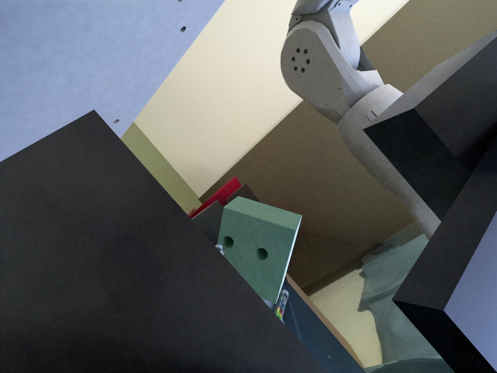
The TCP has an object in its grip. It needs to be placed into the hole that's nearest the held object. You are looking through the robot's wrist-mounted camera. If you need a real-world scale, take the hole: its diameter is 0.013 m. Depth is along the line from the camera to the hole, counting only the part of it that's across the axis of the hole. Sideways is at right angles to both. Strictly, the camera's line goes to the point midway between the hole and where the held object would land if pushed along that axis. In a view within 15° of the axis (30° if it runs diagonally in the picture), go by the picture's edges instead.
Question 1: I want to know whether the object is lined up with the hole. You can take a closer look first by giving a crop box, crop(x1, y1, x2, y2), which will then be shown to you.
crop(180, 190, 280, 290)
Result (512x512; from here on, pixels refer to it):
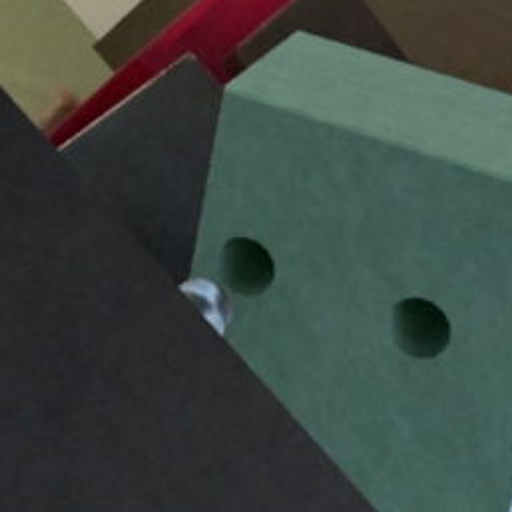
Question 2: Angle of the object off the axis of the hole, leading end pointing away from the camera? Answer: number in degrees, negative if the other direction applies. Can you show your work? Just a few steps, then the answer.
If it were straight, the object would be seen about 36° from end-on
It's seen about 22° from end-on
Its back end leans 36 - 22 = 14° toward the camera, so its leading end points away from the camera
=> 14
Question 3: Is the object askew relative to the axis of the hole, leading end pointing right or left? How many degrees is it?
left, 5 degrees
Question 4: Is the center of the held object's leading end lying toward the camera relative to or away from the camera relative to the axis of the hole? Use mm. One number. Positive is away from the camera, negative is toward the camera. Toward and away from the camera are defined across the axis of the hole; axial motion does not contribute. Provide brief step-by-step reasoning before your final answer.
Leading end at (201, 307), hole at (245, 266)
Gap along the axis ≈ 29.4 mm
Pushed straight in, it lands at (262, 240)
Its miss has a component of 31.1 px toward the camera
Scale that way ≈ 4.29 px/mm
Offset = 31.1 / 4.29 = 7.2 mm
=> -7.2
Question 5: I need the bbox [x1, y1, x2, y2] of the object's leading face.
[171, 277, 232, 336]
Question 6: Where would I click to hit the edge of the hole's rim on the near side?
(263, 246)
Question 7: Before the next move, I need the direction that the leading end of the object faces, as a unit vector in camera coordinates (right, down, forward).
[0.08, -0.10, 0.99]
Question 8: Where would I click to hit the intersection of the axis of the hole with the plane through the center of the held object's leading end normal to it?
(182, 335)
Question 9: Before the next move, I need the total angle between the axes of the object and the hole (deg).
16 degrees
